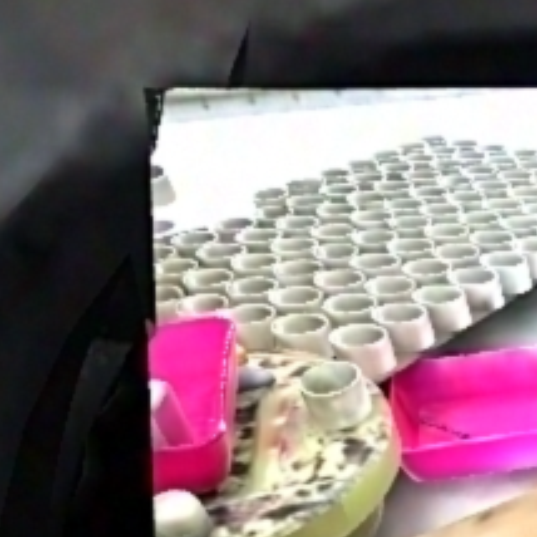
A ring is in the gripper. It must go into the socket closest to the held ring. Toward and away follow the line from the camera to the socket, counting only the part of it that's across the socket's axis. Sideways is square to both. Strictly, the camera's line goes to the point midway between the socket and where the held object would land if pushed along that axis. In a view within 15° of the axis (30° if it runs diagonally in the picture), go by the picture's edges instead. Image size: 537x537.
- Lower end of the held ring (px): [154, 198]
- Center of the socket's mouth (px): [151, 227]
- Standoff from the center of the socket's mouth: 20 mm
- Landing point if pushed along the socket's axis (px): [167, 226]

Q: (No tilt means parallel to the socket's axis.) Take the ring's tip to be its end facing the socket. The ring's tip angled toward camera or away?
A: away

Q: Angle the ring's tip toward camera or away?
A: toward

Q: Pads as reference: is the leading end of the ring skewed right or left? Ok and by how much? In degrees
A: Can't tell exactly from this view: somewhere between 9° left and 74° right. A closer look or another angle would help.
